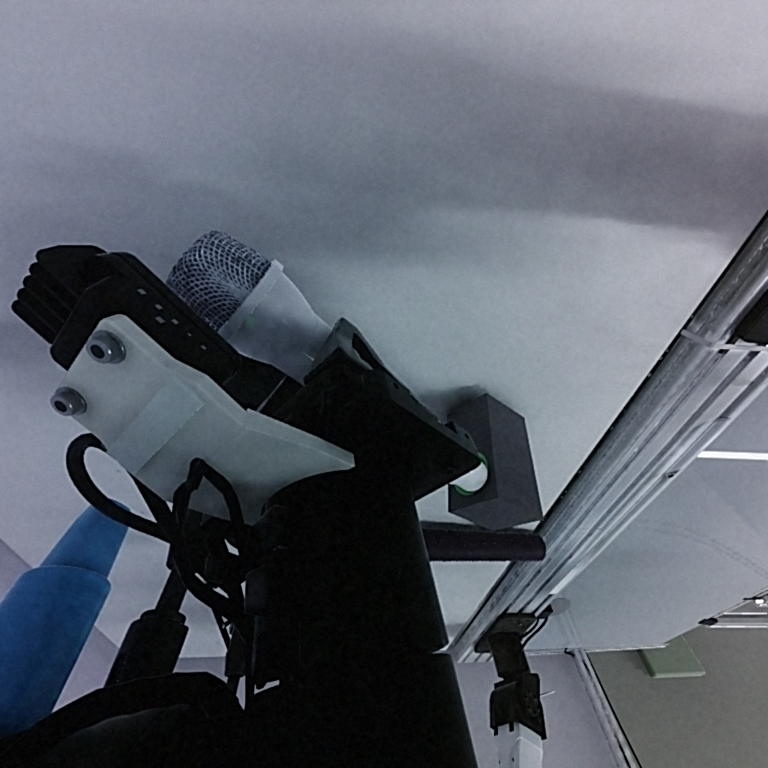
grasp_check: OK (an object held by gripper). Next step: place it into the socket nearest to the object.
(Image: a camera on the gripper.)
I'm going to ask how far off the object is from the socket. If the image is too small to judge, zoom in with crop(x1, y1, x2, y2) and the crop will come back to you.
crop(440, 430, 540, 530)
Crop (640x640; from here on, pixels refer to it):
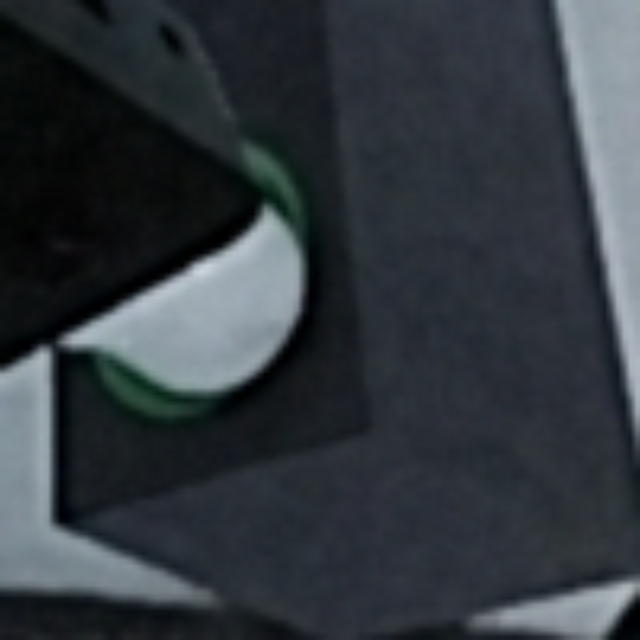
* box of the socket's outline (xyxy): [97, 153, 292, 401]
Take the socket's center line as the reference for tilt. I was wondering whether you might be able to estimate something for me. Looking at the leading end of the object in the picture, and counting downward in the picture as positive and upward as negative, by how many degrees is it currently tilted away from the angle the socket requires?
+7°
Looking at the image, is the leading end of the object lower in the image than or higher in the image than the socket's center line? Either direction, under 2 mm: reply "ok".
ok
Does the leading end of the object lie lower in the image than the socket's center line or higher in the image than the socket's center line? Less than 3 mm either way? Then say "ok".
ok
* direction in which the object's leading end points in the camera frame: [0.68, 0.55, 0.48]
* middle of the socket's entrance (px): [191, 274]
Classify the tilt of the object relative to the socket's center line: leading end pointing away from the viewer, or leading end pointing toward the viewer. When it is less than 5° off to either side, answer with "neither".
away
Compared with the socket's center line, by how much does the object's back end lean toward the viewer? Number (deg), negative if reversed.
+6
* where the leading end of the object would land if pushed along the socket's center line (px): [235, 307]
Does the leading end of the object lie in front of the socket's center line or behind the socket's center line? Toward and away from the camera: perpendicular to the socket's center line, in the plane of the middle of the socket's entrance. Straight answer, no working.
in front
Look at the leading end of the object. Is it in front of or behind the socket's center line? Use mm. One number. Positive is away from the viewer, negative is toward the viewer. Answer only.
-9.2
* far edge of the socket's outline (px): [113, 235]
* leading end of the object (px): [215, 296]
